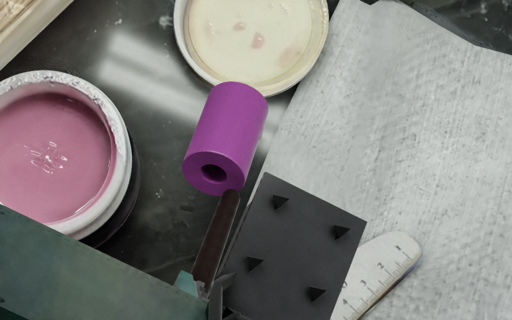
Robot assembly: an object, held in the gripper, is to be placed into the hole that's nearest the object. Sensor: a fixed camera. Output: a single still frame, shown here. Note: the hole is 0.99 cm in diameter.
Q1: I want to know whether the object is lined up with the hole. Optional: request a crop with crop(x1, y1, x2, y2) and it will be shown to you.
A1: crop(170, 140, 310, 280)
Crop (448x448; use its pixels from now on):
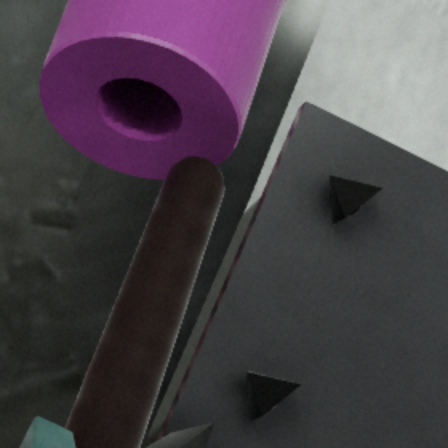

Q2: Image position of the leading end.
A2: (200, 169)

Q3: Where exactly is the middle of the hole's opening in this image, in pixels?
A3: (138, 109)

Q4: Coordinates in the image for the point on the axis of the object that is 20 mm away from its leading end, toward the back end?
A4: (150, 305)

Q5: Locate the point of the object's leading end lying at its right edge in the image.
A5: (227, 179)

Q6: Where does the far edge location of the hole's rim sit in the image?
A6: (129, 137)

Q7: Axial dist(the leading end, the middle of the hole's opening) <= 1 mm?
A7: no

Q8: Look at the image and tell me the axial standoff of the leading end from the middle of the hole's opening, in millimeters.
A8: 5.7

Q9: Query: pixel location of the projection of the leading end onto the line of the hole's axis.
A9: (125, 146)

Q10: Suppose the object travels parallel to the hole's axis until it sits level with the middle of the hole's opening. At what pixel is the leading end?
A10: (213, 131)

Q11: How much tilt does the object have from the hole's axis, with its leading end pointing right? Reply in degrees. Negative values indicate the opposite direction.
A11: 1
